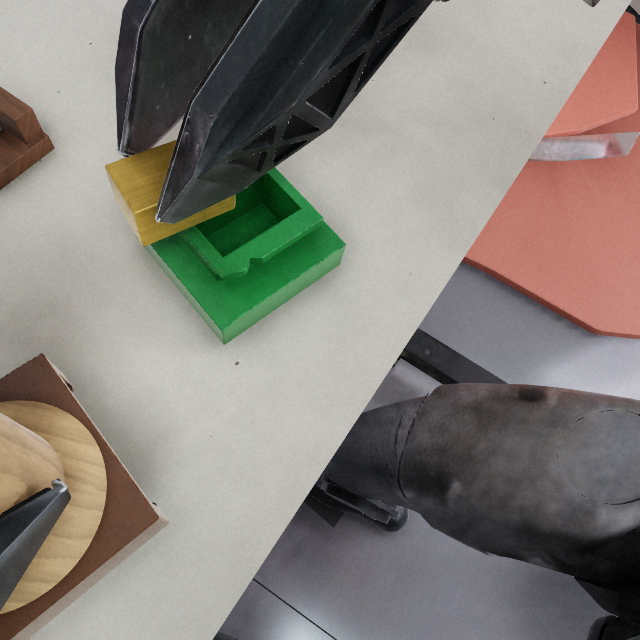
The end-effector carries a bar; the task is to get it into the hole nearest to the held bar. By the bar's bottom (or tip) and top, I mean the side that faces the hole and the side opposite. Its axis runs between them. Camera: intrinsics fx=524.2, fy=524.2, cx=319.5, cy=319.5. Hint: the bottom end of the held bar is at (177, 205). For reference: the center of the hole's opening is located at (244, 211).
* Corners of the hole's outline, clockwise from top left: (184, 213), (263, 168), (302, 208), (222, 258)
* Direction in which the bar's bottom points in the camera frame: [-0.15, 0.41, 0.90]
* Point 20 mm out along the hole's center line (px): (243, 162)
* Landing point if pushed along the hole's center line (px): (180, 223)

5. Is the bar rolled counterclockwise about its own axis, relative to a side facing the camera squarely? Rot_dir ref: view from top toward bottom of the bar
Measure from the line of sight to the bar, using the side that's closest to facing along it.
Yes

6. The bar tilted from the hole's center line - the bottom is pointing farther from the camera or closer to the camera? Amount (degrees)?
Farther, 0.4°

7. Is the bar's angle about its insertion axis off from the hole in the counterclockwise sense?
No.

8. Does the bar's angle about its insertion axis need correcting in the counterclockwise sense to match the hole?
Yes.

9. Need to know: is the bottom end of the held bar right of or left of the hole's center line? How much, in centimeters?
Left, 1.75 cm

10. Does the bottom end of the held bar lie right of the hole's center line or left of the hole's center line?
Left

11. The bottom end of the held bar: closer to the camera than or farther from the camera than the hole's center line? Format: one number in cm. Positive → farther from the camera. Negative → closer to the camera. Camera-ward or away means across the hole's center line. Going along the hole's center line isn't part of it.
-0.25

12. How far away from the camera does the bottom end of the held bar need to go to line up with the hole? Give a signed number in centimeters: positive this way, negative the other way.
0.25

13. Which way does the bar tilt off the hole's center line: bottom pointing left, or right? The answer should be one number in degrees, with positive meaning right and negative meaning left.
-1.6
